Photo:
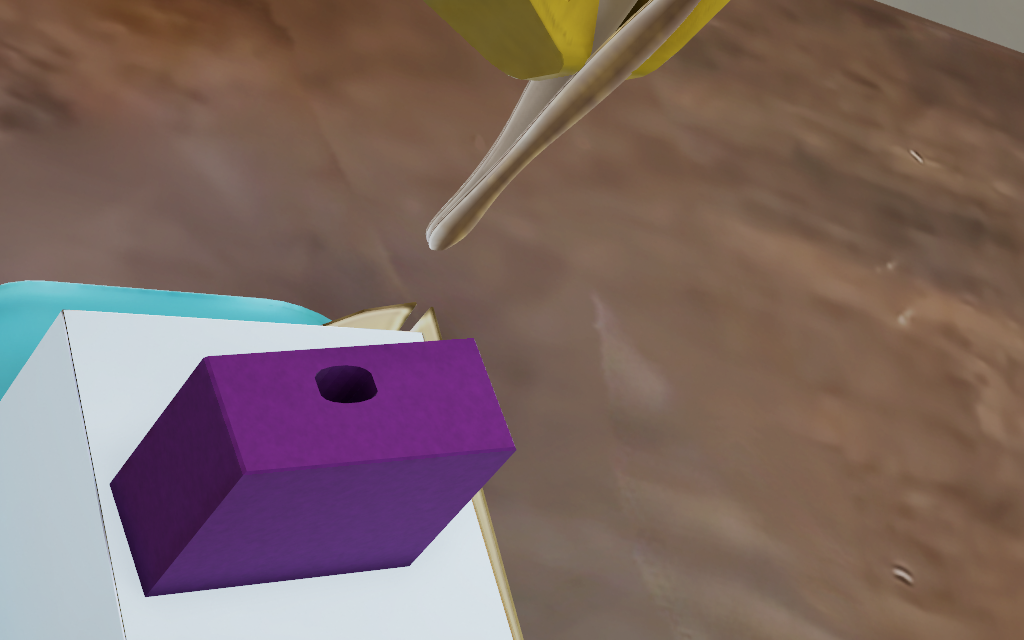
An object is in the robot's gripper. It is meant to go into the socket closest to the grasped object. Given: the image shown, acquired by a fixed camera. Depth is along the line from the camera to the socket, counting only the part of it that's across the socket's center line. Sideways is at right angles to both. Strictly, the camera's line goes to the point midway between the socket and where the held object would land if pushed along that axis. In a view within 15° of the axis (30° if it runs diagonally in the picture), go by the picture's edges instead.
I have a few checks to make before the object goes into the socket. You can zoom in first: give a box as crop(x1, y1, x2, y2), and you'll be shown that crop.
crop(190, 70, 590, 470)
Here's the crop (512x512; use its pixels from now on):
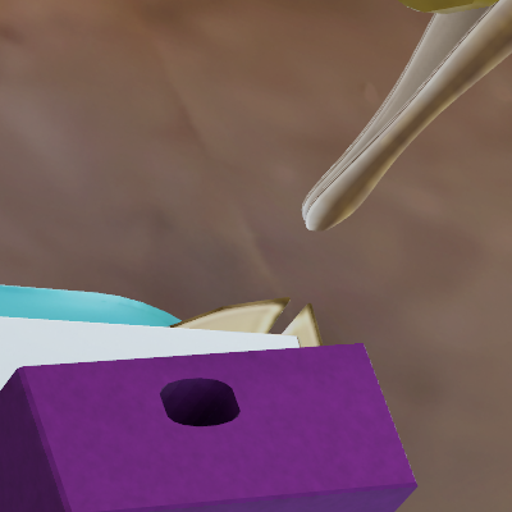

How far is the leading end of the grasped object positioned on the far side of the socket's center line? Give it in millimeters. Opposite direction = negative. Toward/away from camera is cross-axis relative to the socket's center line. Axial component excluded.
-3

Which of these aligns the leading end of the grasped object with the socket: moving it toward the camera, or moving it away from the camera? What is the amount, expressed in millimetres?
3 mm away

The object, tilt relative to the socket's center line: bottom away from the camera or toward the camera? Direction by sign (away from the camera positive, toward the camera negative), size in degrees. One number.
-1.1

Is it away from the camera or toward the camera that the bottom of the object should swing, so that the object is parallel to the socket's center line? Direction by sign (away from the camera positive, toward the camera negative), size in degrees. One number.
1.1

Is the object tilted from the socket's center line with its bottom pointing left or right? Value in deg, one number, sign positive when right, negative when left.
-0.7

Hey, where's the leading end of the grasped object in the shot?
(315, 221)

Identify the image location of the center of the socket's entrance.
(200, 402)

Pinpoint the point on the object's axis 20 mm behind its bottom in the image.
(405, 114)

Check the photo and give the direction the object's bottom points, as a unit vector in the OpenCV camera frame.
[-0.47, 0.52, 0.71]

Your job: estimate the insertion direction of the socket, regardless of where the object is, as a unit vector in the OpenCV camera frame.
[-0.45, 0.52, 0.72]

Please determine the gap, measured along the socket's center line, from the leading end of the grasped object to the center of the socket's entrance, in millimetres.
37

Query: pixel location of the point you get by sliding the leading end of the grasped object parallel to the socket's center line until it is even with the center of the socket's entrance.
(169, 402)
